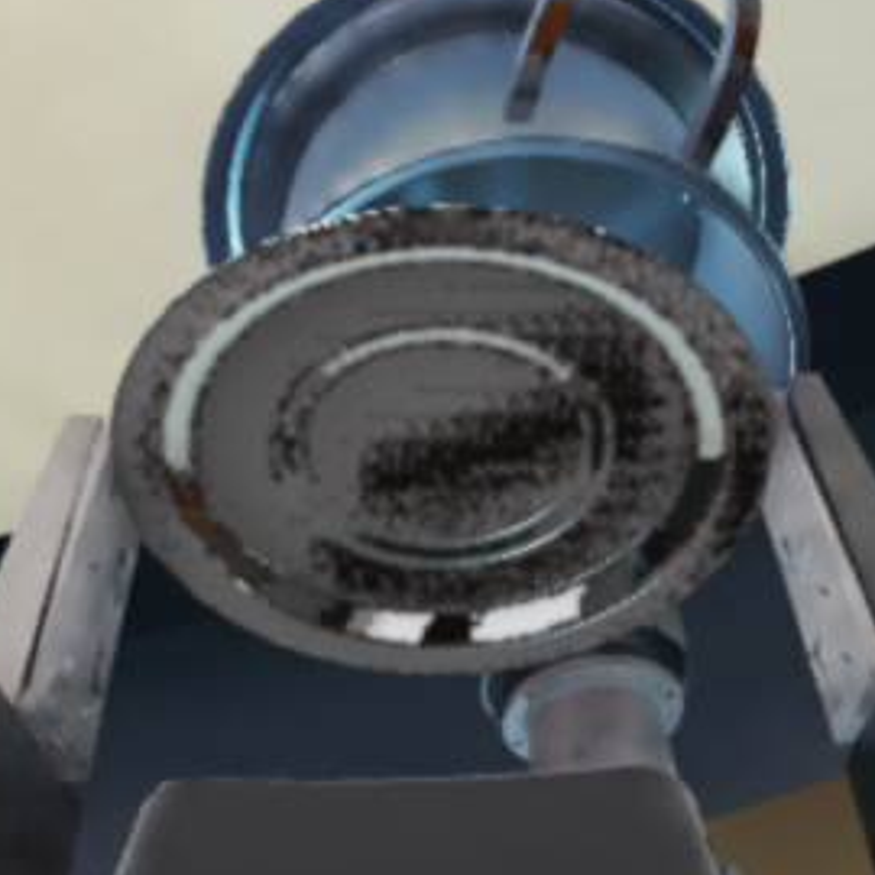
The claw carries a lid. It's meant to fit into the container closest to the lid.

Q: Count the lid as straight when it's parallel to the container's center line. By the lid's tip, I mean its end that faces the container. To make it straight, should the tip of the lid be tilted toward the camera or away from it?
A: The tip should be tilted 5.9° away from the camera.
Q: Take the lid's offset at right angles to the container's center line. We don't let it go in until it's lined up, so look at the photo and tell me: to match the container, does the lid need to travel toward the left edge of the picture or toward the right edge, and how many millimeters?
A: Toward the right edge, 10 mm
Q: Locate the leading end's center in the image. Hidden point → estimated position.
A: (443, 446)
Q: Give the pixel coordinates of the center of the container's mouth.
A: (527, 408)
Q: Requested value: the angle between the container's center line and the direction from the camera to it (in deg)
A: 37.2
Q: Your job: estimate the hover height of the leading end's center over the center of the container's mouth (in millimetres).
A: 6
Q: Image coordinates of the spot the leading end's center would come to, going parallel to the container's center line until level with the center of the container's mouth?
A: (442, 416)
